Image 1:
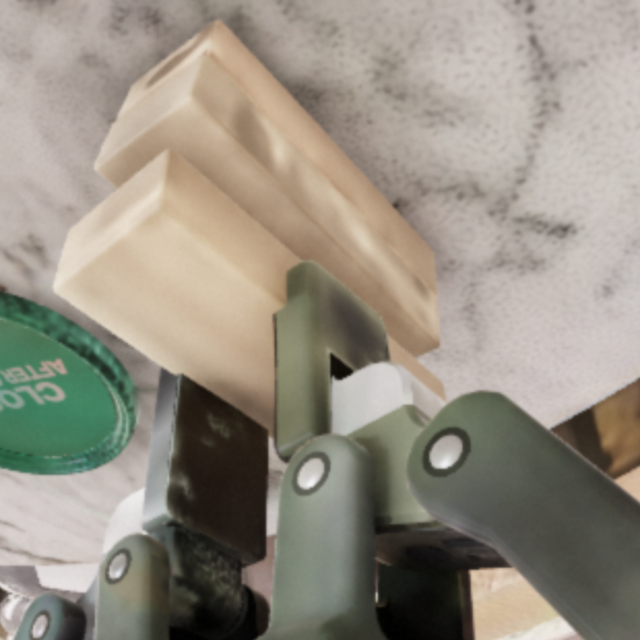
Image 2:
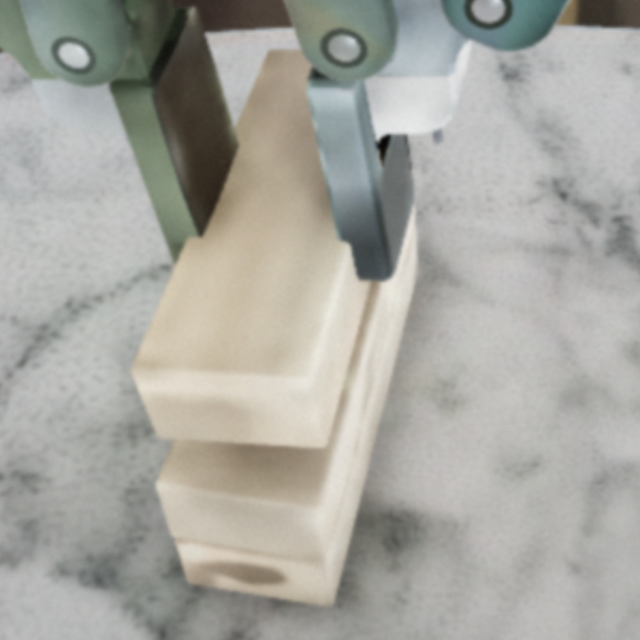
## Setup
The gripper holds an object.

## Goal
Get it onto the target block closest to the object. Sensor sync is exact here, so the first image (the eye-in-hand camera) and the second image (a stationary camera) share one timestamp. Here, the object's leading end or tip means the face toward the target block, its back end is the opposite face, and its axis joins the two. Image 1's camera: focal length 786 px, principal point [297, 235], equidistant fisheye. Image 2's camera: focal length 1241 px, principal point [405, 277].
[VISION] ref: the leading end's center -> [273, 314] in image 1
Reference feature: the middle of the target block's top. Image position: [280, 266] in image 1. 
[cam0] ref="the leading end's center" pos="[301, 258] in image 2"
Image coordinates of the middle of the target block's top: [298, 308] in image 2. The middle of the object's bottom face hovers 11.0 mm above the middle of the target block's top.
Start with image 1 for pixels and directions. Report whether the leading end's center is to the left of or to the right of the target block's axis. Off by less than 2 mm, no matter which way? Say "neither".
neither

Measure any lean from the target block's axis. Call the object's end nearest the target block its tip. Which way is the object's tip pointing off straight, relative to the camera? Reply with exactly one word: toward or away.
away

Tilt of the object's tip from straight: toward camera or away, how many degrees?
Away, 3°

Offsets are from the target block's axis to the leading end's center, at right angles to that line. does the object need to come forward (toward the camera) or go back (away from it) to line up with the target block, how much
forward, 2 mm

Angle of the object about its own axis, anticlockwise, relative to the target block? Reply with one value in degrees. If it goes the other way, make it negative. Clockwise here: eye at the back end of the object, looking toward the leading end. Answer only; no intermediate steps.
1

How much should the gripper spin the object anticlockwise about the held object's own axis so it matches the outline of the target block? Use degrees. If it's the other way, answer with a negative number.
-1
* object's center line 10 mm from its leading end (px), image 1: [274, 356]
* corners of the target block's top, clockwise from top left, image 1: [87, 168], [190, 92], [444, 347], [345, 390]
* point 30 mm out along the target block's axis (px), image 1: [264, 394]
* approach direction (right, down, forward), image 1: [0.07, -0.67, 0.74]
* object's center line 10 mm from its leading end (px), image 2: [290, 211]
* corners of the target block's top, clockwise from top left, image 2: [282, 150], [416, 165], [320, 514], [150, 487]
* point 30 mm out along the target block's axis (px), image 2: [281, 174]
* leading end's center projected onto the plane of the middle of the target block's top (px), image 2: [307, 304]
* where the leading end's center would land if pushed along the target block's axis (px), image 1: [278, 271]
